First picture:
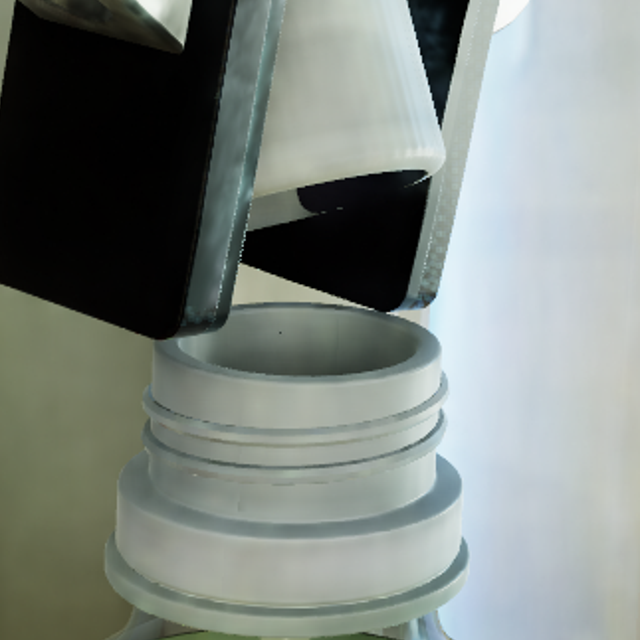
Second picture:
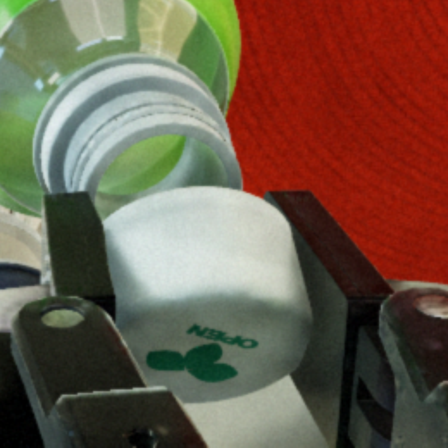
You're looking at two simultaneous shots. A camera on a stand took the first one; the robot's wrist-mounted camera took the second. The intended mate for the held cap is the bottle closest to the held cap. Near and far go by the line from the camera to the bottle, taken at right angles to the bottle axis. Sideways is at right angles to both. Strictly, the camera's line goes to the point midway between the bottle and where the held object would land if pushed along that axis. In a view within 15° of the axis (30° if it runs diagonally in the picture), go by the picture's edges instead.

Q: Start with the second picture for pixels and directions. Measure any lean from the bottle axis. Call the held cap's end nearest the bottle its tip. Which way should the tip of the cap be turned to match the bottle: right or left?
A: Left

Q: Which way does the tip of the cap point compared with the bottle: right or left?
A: Right

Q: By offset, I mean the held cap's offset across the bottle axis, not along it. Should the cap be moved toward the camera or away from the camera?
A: toward the camera

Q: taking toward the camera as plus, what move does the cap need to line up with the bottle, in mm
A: +1.9 mm

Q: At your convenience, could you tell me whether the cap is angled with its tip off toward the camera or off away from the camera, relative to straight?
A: Toward
